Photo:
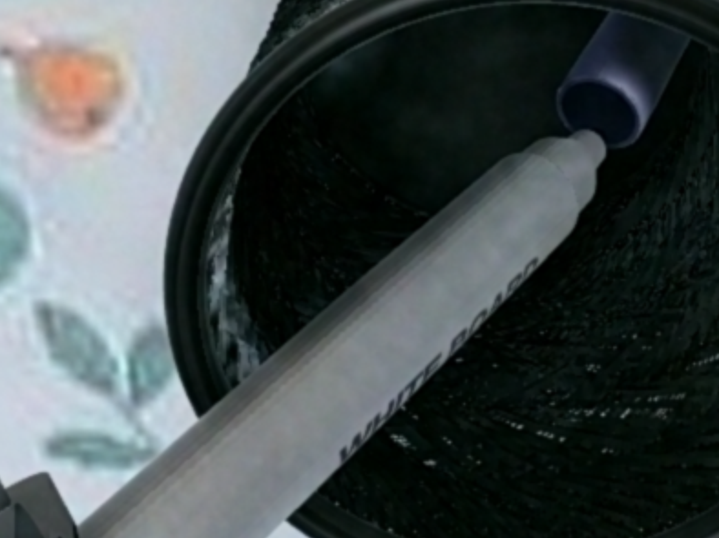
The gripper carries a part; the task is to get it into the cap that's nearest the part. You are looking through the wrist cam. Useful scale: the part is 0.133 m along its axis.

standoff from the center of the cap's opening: 3.0 mm
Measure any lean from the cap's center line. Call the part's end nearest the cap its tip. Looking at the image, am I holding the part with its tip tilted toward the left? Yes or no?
No
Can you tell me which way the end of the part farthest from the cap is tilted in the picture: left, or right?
Left
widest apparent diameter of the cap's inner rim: 80 px
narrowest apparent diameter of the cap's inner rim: 55 px
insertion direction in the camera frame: [0.46, -0.58, 0.68]
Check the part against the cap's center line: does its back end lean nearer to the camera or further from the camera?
nearer
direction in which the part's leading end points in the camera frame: [0.53, -0.33, 0.78]
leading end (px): (602, 133)
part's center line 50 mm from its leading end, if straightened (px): (478, 348)
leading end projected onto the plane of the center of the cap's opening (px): (609, 122)
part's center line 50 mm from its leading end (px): (456, 270)
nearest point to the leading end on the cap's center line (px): (591, 124)
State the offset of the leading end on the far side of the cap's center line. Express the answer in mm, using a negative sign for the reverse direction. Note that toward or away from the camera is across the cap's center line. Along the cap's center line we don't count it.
0.6
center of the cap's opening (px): (598, 113)
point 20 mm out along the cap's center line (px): (553, 189)
